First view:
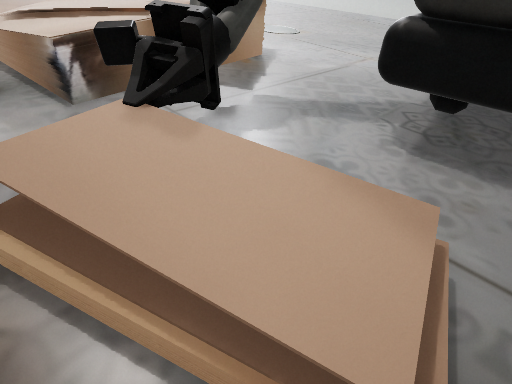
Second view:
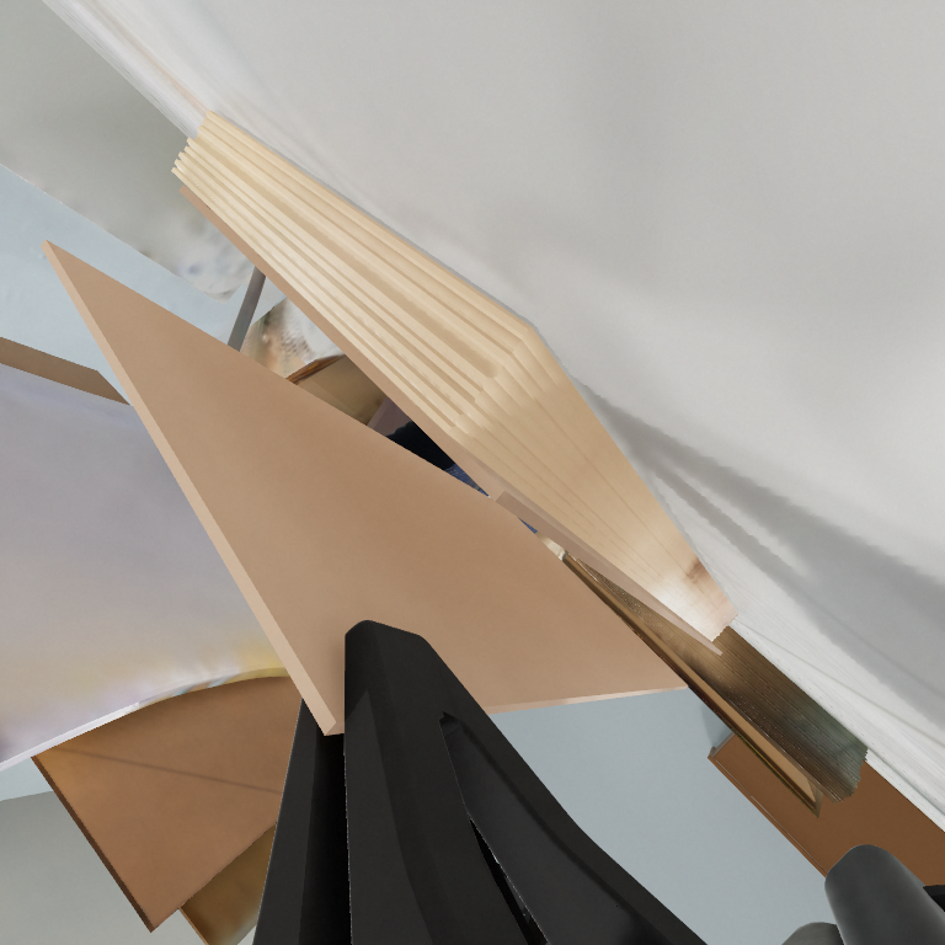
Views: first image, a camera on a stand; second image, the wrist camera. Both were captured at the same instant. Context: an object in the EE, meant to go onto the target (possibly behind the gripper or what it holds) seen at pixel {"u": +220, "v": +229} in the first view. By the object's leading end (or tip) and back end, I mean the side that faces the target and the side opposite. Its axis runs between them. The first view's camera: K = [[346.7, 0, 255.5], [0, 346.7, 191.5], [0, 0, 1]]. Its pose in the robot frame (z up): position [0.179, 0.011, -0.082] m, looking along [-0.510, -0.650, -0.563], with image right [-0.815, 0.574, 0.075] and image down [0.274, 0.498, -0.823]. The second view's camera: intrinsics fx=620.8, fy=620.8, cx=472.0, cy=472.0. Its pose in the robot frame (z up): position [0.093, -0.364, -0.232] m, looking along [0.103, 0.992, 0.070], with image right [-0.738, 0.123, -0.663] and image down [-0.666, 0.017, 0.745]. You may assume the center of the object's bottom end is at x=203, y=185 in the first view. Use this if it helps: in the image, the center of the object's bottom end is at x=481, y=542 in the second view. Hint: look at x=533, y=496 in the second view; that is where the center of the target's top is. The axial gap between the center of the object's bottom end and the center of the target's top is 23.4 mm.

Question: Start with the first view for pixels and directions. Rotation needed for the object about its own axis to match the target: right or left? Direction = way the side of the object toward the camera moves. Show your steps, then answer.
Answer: Across its leading end, its midline runs from x=58, y=123 to x=432, y=284
Matched to the target, that would run from x=51, y=125 to x=433, y=276
So it's rolled about 2° left
=> right
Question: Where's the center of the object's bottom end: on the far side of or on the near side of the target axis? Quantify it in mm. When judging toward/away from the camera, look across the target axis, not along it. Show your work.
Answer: The first view: leading end at x=203, y=185, target at x=220, y=229
The second view: leading end at x=481, y=542, target at x=533, y=496
Let g be the gap along the axis, d the offset away from the first view's camera, and s the offset to the right in the first view
s ≈ -10.8 mm
In the first view it looks 26.5 mm out along the axis: 0.76 g + 0.65 d + 0.02 s = 26.5
In the second view it looks 23.9 mm out along the axis: 1.0 g + 0.03 d - 0.02 s = 23.9
Solving: g = 23.3 mm, d = 13.9 mm
=> far side, 13.9 mm
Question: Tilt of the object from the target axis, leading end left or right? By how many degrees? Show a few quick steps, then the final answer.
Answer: Leading end at x=203, y=185
10 mm back along its center line: x=203, y=171
If it were straight, that would be at x=202, y=171
The difference has a component of 0.3 px right
At about 1.7 px/mm, that's 0.3 / 1.7 = 0.2 mm
Its back end leans asin(0.2 / 10) = 1° that way, so its leading end points left
=> left, 1°
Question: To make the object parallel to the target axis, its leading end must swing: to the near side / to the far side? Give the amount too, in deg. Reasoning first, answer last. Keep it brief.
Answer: If it were straight, the object would be seen about 56° from end-on
It's seen about 55° from end-on
Its back end leans 56 - 55 = 1° to the near side, so its leading end points to the far side
=> near side, 1°
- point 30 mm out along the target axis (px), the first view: x=221, y=189
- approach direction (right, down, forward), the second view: [0.66, -0.75, -0.07]
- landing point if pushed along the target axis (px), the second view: x=526, y=492
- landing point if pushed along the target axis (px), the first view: x=203, y=215
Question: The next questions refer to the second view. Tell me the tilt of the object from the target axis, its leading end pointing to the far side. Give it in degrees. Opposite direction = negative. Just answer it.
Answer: -1
